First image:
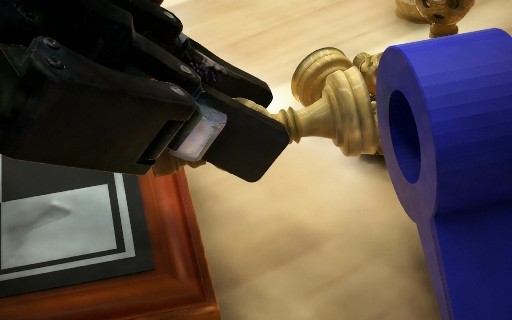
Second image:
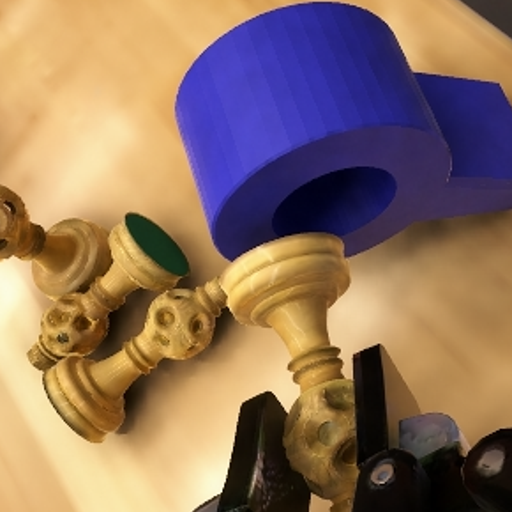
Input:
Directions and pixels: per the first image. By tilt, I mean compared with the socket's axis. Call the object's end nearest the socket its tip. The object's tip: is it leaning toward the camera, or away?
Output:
toward
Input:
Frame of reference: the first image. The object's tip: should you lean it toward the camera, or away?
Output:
away
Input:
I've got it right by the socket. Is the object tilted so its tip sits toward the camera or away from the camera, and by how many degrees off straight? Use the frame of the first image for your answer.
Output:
Tip toward the camera, 3°
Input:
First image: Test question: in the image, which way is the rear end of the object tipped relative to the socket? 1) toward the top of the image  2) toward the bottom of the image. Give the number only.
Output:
2
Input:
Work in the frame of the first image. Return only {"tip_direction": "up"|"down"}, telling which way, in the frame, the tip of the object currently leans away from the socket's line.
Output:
{"tip_direction": "up"}
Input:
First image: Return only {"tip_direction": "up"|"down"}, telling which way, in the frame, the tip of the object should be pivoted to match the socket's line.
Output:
{"tip_direction": "down"}
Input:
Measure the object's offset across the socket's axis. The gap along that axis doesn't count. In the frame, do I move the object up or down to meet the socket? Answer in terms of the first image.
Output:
down
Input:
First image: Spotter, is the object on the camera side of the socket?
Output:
No
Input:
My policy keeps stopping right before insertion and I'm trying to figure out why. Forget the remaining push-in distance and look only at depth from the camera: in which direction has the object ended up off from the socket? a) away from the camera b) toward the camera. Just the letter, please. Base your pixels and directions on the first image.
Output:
a
